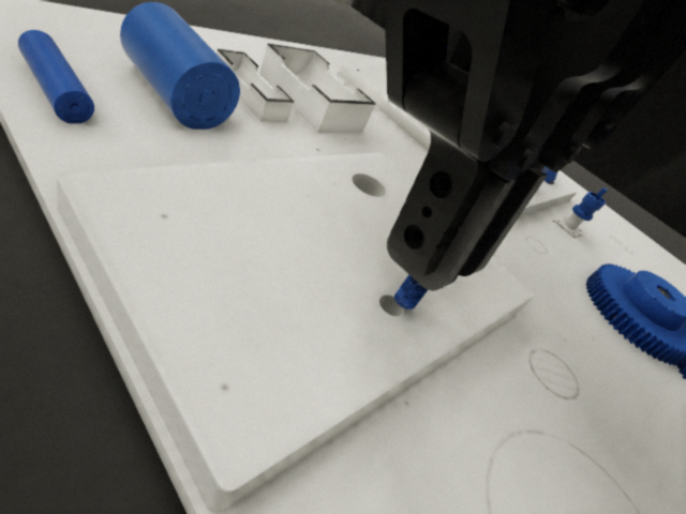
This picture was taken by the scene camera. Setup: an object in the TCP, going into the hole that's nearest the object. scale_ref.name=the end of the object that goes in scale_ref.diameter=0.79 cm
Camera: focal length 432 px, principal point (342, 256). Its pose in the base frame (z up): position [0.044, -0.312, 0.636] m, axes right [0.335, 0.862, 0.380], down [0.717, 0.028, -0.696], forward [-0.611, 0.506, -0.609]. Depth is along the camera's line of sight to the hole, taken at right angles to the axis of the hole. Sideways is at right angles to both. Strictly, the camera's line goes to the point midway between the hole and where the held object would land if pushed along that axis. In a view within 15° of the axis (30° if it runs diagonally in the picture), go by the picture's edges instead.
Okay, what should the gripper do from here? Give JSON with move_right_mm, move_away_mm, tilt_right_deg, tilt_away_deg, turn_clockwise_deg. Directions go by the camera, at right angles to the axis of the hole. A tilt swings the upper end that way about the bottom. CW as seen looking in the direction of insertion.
{"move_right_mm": -2.6, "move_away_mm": -2.6, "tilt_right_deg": 0, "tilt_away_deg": 0, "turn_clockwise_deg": 0}
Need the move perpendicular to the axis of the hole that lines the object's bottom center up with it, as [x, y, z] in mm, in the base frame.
[-0.4, -3.6, 0.0]
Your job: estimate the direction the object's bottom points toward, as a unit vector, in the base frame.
[0.00, 0.01, -1.00]
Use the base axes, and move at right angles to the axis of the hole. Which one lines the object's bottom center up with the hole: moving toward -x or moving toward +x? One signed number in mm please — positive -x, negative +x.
0
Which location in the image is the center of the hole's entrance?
(392, 305)
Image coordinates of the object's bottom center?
(404, 300)
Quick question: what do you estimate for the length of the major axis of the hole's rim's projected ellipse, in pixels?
27
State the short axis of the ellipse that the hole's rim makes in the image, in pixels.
17
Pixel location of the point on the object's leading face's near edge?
(400, 307)
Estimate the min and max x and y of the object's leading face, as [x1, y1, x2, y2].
[394, 291, 415, 310]
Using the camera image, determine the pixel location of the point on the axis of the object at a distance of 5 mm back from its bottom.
(411, 291)
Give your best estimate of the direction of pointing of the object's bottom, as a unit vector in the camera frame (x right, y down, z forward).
[-0.37, 0.70, 0.61]
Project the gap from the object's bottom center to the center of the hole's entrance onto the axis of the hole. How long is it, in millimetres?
3 mm
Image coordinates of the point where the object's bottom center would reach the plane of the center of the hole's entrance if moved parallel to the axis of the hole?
(401, 305)
